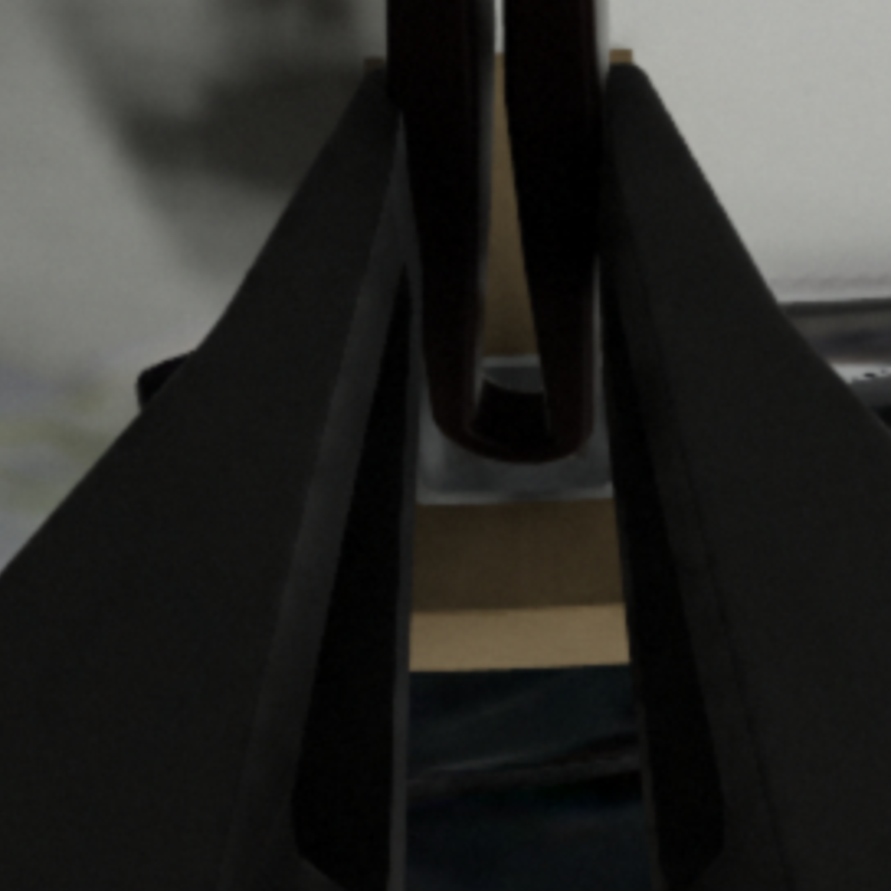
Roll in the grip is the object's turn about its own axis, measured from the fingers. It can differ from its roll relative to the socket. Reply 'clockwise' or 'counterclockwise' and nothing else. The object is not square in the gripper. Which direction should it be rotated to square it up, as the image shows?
counterclockwise
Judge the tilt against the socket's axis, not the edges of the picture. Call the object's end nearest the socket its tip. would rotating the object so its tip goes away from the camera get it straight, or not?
yes
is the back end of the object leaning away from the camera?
yes
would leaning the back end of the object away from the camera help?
no
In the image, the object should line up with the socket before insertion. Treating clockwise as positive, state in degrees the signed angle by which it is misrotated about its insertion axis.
+9°
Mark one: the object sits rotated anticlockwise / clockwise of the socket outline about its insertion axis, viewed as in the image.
clockwise
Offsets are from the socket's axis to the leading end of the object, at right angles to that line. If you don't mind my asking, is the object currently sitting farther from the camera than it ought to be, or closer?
closer
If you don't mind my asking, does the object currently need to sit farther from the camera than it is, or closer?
farther
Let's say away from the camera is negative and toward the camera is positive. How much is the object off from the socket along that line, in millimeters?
+2.4 mm
